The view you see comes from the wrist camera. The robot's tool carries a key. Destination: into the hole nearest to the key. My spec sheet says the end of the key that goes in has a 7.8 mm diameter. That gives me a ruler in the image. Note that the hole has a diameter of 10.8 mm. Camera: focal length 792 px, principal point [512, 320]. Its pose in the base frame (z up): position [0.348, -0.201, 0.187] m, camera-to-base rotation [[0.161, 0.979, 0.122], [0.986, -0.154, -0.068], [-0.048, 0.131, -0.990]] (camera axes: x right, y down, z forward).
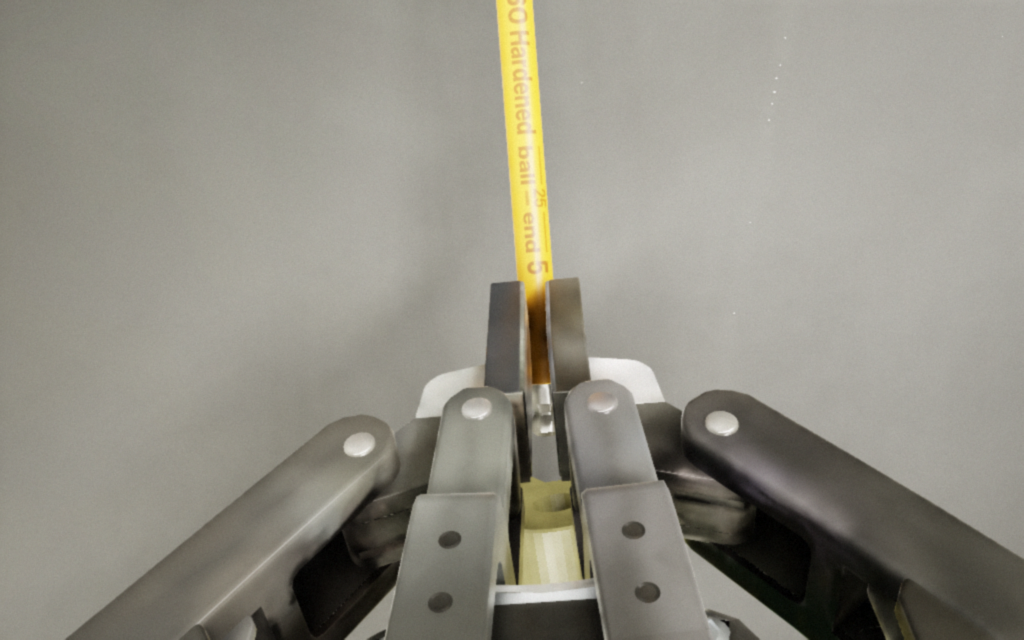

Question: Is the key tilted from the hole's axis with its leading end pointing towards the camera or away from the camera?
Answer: towards

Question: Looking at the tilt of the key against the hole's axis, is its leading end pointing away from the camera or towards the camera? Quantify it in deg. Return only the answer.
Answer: 5.5° towards

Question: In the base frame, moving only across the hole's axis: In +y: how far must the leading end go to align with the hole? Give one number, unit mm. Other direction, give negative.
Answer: -0.5

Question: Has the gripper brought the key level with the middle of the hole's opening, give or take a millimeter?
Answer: no

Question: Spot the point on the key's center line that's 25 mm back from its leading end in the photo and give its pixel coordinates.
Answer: [537, 318]

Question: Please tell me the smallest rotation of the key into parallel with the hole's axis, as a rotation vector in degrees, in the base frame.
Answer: [0, 6, 4]

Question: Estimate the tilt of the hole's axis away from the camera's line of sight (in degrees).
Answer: 69.7

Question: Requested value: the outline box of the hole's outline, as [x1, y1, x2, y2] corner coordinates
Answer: [532, 493, 580, 512]

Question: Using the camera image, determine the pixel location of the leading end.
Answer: [547, 434]

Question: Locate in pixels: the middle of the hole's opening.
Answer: [556, 502]

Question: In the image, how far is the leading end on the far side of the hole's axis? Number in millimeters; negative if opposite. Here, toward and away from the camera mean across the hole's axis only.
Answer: -2.0

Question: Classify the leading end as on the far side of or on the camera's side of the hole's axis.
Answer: camera's side

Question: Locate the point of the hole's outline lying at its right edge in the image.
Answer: [580, 498]

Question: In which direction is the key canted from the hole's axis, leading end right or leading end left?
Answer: left

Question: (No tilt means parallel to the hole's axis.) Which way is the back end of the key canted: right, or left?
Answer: It's canted right.

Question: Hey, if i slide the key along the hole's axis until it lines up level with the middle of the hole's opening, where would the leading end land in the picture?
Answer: [558, 505]

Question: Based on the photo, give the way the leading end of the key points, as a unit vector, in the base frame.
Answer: [0.99, -0.08, 0.10]
